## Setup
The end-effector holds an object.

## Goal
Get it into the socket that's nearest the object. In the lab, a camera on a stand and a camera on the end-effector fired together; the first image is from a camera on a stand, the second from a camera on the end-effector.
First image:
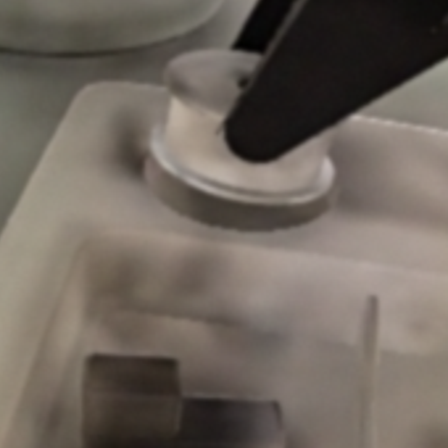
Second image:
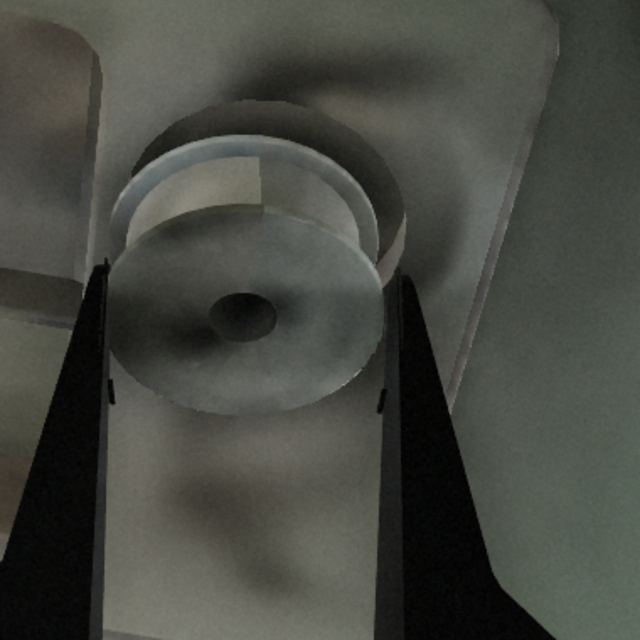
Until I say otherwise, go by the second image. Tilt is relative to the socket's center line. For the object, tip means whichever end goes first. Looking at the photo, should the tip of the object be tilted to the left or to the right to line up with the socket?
To the right.
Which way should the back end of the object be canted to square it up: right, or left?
It should be canted left.
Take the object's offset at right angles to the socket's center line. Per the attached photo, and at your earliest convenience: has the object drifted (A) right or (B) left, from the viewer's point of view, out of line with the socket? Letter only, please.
B
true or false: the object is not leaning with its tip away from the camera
true
